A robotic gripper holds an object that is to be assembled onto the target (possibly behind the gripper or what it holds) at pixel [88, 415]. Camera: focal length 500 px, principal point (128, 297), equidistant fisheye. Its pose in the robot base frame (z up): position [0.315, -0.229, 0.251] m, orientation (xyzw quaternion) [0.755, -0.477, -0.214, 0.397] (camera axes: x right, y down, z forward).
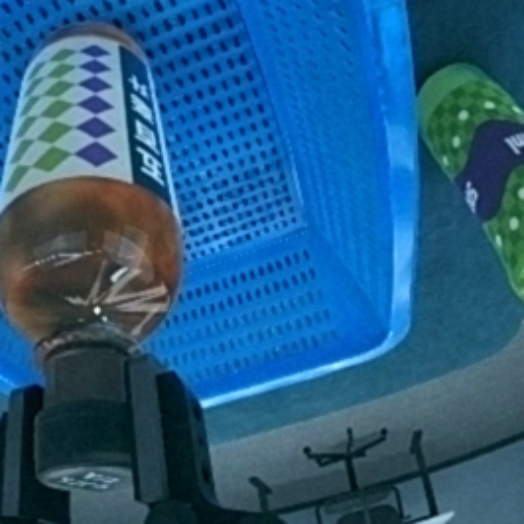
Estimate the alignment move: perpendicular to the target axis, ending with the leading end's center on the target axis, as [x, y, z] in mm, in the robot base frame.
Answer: [-3.4, -0.6, 0.0]
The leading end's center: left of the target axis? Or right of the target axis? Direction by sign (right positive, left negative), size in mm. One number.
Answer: 0.8
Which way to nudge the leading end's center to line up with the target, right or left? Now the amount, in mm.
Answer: 0.8 mm left
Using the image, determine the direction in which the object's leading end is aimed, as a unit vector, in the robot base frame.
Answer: [0.02, 0.01, -1.00]
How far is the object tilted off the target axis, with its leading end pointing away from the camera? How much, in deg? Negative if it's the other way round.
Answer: -1
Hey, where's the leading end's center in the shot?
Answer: (92, 420)
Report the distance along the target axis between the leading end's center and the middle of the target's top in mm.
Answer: 3.0 mm
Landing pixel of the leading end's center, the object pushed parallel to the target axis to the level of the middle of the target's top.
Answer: (91, 410)
